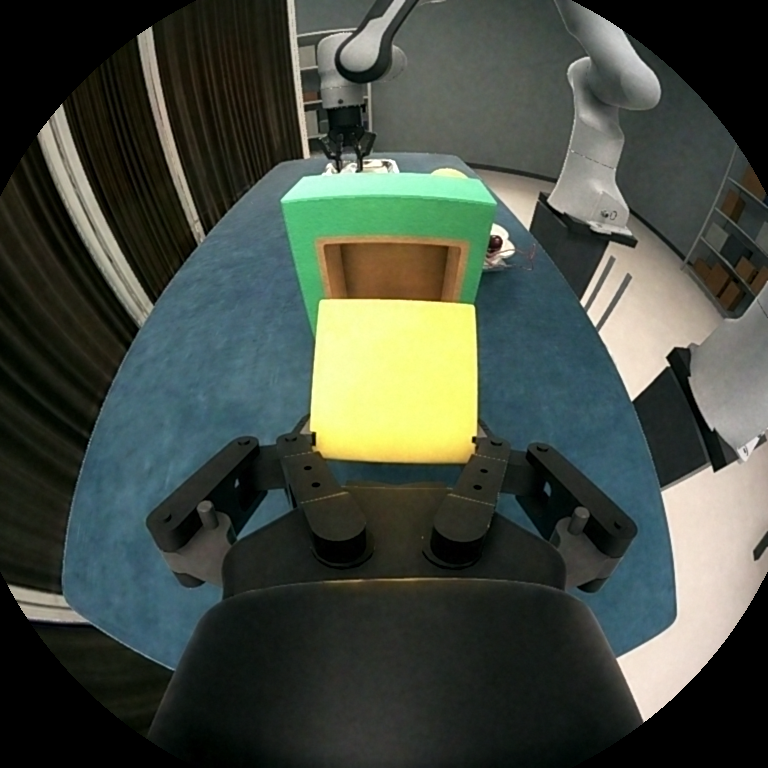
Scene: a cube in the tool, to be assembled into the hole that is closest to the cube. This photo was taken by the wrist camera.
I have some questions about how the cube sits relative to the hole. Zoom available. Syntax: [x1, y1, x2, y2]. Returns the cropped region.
[170, 120, 570, 520]
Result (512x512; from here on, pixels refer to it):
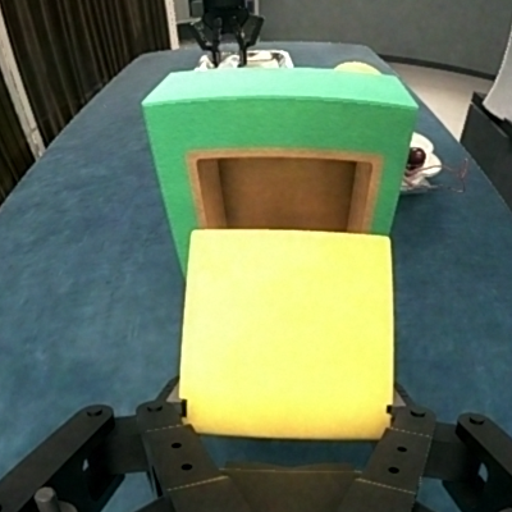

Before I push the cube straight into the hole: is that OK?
No. Tilt the cube's back end 24.9° to the near side, pivoting on its leading end. Shift the cube 3.0 mm left and 5.9 mm to the near side. Then slide it straight in.

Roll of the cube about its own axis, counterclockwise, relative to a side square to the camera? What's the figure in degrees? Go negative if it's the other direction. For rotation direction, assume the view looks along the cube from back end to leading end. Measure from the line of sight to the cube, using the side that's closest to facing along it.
-1.3
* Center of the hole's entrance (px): [283, 226]
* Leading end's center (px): [288, 264]
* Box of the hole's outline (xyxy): [195, 157, 374, 283]
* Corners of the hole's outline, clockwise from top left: [195, 157], [374, 162], [350, 283], [216, 278]
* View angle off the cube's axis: 69.6°
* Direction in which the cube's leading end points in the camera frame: [0.03, -0.99, 0.16]
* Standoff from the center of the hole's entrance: 18.8 mm
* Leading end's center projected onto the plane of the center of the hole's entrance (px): [289, 236]
